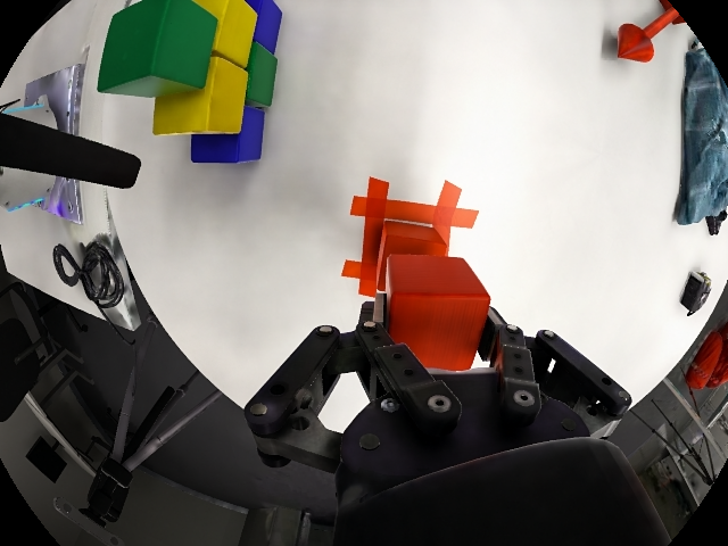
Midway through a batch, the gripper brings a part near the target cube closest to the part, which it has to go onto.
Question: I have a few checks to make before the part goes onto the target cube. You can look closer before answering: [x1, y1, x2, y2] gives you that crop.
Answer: [350, 200, 510, 360]
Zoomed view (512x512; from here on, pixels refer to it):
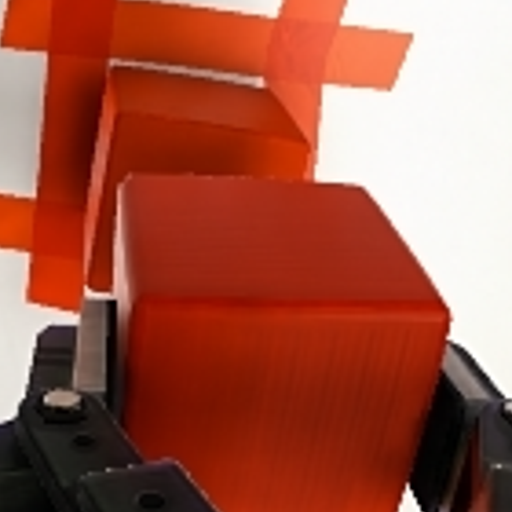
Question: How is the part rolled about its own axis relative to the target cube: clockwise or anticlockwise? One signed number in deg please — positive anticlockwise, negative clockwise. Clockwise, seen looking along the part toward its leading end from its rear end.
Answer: 7
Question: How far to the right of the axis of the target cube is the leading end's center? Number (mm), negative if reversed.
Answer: 4.0
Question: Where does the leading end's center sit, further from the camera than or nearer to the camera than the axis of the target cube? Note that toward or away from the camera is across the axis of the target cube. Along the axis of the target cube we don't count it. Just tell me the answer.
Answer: nearer
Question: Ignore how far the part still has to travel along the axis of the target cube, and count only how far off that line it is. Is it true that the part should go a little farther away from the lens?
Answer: Yes
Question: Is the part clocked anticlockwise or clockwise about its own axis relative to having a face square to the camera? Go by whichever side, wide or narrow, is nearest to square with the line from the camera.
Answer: clockwise
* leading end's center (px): (234, 290)
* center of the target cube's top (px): (197, 220)
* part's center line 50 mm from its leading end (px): (274, 442)
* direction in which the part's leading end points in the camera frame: [0.06, -0.42, 0.91]
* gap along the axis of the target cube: 42.3 mm
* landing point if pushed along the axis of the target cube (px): (211, 209)
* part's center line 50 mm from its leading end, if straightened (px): (275, 440)
